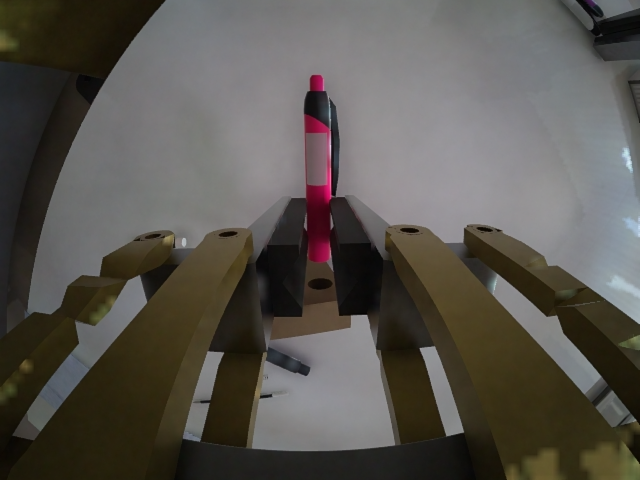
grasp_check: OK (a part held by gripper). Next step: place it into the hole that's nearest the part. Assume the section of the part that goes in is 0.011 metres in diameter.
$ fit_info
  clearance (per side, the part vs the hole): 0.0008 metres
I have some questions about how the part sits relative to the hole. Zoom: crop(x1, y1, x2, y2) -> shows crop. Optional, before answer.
crop(260, 170, 400, 310)
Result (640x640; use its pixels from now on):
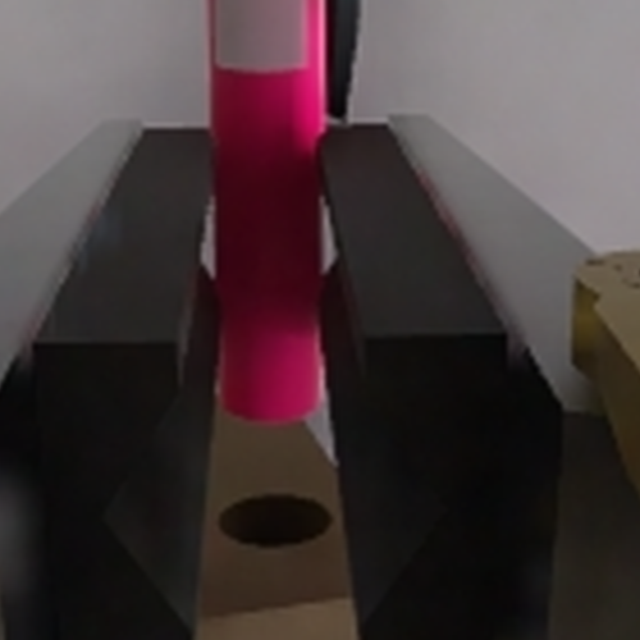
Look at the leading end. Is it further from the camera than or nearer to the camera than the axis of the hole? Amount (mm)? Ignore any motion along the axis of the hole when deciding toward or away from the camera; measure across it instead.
1.5 mm further
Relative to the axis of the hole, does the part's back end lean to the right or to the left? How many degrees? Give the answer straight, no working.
1° right
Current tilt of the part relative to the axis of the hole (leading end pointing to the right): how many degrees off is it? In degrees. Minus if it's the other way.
-1
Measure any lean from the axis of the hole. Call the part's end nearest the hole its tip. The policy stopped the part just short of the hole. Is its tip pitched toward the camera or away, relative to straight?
Its tip is pitched away from the camera.
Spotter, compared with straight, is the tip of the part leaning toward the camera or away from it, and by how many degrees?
Away from the camera, 6°
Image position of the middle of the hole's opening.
[274, 519]
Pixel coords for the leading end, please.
[270, 397]
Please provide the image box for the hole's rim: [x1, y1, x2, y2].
[217, 494, 331, 546]
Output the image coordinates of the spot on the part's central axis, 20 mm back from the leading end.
[268, 221]
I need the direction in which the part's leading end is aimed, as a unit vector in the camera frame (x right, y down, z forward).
[0.01, 0.90, 0.43]
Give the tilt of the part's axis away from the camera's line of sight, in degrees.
61
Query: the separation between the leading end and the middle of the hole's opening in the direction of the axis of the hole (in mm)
13.9
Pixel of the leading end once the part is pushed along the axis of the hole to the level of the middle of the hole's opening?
[274, 513]
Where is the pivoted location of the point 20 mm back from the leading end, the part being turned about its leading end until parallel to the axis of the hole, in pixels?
[264, 215]
